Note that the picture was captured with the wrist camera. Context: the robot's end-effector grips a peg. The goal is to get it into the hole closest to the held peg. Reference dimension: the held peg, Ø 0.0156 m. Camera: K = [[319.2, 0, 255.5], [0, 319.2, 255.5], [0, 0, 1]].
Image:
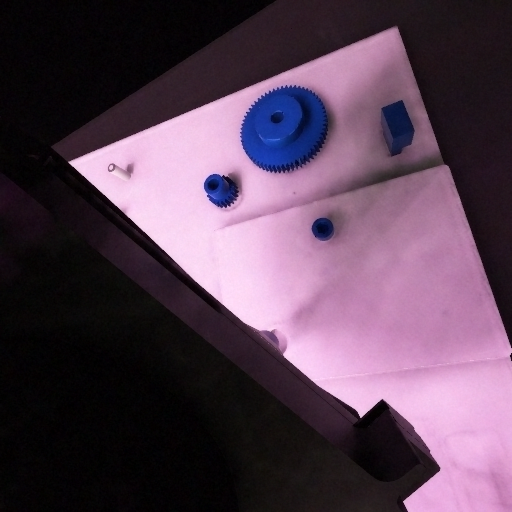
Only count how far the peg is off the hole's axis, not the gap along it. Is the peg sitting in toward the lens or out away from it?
in
